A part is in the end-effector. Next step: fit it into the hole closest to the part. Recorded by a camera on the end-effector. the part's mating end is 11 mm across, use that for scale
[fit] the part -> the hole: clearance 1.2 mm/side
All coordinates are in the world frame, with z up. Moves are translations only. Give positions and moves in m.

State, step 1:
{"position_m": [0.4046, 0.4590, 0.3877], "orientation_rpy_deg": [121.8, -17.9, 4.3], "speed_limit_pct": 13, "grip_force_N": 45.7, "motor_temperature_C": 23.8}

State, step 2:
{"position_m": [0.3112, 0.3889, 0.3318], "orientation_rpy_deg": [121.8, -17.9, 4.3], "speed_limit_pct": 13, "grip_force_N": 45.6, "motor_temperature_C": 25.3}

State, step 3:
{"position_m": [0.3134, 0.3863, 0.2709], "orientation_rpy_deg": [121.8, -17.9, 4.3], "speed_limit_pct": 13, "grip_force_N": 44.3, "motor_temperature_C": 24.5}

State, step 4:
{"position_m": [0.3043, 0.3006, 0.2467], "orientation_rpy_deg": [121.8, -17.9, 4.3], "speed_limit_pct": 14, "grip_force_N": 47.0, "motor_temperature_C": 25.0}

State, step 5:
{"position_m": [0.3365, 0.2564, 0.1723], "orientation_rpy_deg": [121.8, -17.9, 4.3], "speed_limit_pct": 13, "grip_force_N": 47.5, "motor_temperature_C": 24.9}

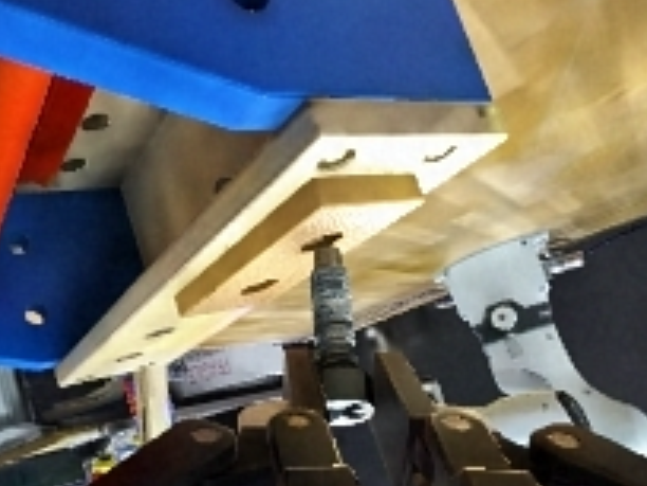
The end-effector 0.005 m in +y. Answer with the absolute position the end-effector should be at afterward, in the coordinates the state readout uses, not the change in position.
[0.3365, 0.2614, 0.1723]

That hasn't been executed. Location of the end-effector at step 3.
[0.3134, 0.3863, 0.2709]
